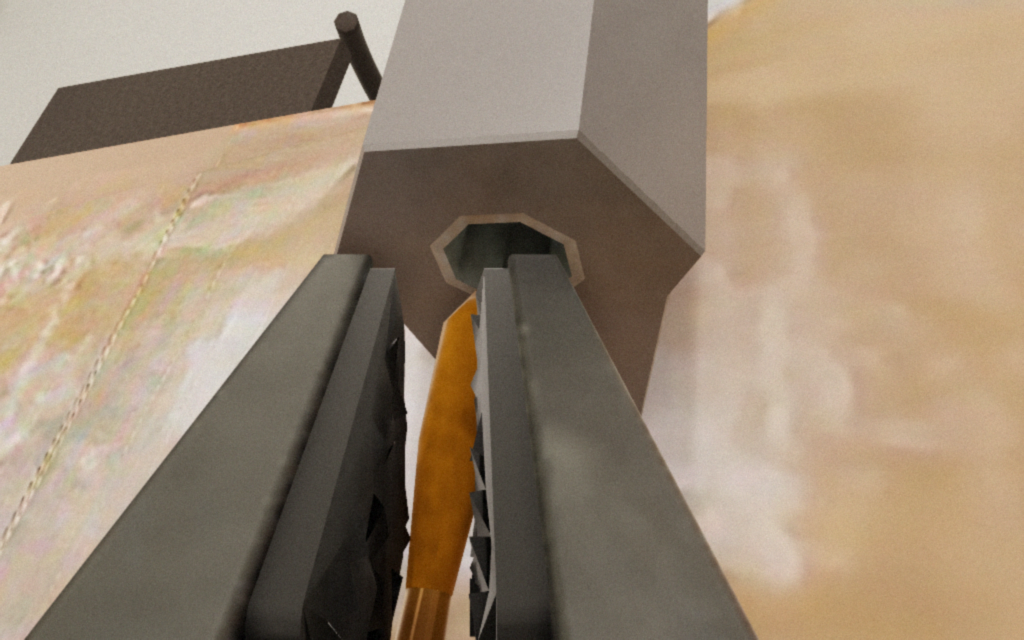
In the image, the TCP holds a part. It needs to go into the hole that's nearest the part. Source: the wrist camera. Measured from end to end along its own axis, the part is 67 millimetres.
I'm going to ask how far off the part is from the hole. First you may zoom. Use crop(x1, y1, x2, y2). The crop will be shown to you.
crop(270, 150, 690, 570)
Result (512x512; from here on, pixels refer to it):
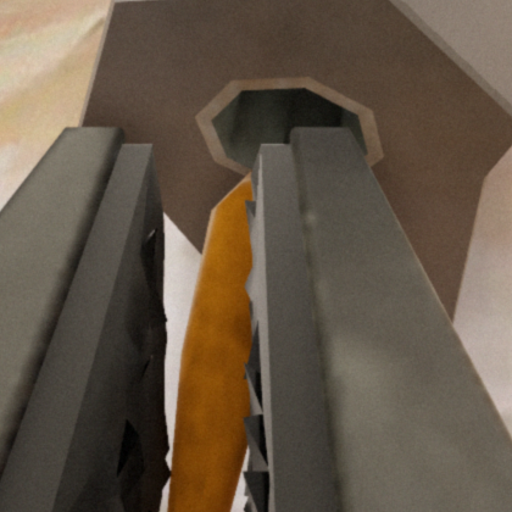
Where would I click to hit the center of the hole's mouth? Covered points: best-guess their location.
(290, 137)
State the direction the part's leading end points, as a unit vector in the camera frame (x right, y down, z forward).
[0.14, -0.89, 0.44]
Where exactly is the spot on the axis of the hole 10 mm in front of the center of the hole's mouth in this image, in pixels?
(272, 244)
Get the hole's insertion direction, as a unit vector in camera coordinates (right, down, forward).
[0.12, -0.83, 0.55]
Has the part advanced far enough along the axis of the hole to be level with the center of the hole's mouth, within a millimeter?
Yes
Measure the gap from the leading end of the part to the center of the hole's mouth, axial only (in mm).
0.4 mm
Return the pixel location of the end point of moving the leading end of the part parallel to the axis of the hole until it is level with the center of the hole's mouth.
(260, 158)
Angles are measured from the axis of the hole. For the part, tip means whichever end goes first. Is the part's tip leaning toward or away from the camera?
It's leaning toward the camera.
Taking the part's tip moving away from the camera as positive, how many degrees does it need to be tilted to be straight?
7°
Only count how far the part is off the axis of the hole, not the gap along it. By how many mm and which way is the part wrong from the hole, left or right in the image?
2.1 mm left
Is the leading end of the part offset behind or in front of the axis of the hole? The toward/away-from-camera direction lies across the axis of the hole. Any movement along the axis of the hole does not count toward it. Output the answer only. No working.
Behind
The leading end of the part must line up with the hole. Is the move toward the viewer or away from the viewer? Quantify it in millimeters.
Toward, 3.6 mm
